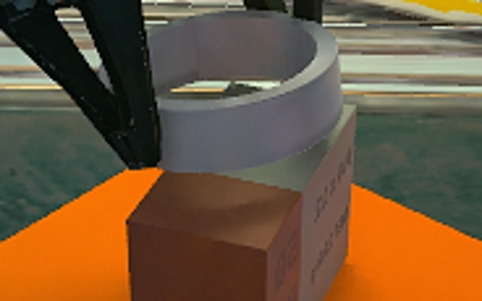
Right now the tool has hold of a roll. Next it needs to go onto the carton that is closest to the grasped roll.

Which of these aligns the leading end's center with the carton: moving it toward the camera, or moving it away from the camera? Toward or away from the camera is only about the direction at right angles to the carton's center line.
toward
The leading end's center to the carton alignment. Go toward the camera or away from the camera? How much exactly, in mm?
toward, 14.0 mm
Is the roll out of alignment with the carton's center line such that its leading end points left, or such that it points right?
right
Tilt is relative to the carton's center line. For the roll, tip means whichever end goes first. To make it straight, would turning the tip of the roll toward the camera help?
No
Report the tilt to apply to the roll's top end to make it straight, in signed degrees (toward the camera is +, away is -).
+5°
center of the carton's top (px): (247, 159)
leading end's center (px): (225, 118)
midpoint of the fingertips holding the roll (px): (228, 107)
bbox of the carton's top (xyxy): [123, 80, 358, 251]
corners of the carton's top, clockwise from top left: (230, 80), (358, 105), (267, 251), (123, 219)
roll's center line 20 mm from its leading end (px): (219, 67)
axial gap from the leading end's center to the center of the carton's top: 8.9 mm
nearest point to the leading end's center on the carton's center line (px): (247, 138)
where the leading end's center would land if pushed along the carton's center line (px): (225, 138)
